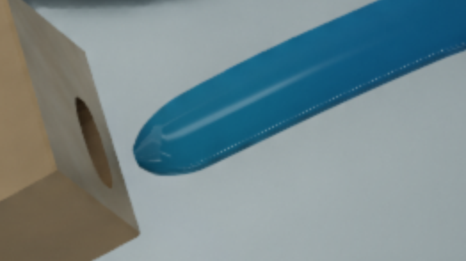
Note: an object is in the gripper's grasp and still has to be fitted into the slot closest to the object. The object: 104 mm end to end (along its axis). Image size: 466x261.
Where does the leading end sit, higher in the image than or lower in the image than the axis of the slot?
Lower
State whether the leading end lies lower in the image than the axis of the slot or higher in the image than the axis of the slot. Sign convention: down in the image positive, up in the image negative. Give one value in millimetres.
4.5
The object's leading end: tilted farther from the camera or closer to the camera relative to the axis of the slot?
Closer
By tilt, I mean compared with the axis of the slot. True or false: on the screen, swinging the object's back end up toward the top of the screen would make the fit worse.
False
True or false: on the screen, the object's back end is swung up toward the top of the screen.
False
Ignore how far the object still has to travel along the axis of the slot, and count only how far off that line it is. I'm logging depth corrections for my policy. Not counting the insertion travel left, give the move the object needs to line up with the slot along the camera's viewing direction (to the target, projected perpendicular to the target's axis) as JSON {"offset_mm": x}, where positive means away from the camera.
{"offset_mm": -7.6}
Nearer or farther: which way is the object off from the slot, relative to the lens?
Farther
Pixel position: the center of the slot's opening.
(93, 142)
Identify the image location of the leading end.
(136, 157)
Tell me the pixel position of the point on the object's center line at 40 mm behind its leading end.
(409, 29)
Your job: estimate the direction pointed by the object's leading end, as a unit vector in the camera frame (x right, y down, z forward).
[-0.87, 0.42, 0.24]
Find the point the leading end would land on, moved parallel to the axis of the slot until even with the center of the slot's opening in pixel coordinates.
(125, 164)
